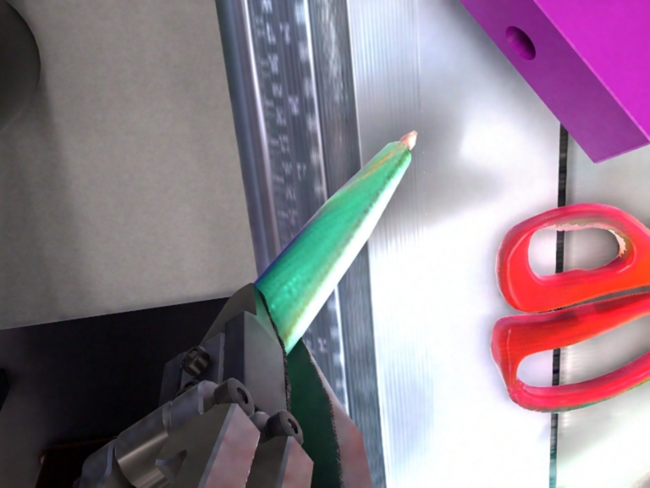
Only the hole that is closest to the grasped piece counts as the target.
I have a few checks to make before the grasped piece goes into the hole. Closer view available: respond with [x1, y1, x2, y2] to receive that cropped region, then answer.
[270, 0, 550, 280]
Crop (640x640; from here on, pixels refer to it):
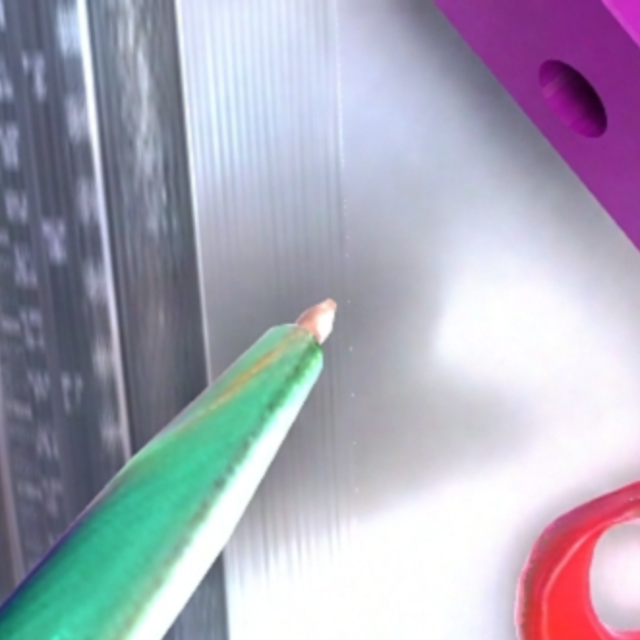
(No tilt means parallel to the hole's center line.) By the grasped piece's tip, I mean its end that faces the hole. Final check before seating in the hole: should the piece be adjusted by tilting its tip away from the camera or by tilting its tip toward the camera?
It should be adjusted by tilting its tip 21° toward the camera.
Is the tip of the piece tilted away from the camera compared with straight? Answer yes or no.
yes
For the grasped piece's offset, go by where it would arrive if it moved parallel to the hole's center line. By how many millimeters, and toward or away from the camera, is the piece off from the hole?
5 mm away from the camera.
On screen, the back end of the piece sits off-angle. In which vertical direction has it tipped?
Down
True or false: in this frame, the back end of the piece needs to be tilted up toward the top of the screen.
True
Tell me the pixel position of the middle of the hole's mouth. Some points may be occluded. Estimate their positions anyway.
(572, 99)
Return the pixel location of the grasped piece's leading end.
(331, 302)
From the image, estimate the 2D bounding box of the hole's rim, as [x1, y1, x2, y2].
[538, 59, 607, 138]
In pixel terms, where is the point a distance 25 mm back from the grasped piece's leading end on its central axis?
(227, 438)
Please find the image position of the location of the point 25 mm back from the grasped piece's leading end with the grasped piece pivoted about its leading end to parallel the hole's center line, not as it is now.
(179, 430)
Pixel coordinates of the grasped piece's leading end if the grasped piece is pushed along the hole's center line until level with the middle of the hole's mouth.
(560, 111)
